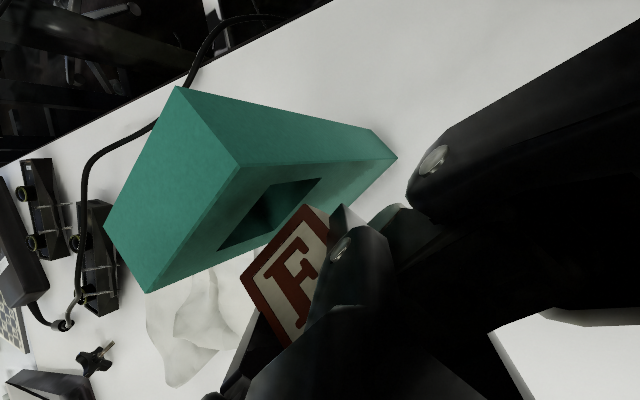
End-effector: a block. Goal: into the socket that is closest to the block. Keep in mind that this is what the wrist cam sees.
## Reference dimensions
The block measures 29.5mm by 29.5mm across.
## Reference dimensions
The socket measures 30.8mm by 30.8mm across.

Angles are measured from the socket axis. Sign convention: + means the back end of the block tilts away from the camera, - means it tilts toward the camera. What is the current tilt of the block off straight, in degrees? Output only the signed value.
-19
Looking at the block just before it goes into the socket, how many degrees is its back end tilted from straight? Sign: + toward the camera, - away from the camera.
+19°
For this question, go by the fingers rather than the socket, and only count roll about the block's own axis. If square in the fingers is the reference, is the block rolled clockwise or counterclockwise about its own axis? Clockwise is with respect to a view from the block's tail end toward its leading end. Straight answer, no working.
Clockwise
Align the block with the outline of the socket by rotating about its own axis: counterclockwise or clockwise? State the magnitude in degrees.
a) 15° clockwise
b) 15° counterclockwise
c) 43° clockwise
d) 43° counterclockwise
b
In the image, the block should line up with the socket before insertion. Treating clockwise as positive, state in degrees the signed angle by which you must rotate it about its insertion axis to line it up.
-15°
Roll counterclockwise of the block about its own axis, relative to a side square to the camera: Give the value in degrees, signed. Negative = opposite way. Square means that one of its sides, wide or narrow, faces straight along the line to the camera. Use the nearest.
20
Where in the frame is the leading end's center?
(298, 247)
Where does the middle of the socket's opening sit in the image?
(272, 212)
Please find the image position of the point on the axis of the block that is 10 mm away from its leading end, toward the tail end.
(316, 270)
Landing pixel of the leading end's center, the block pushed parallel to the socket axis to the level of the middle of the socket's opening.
(271, 213)
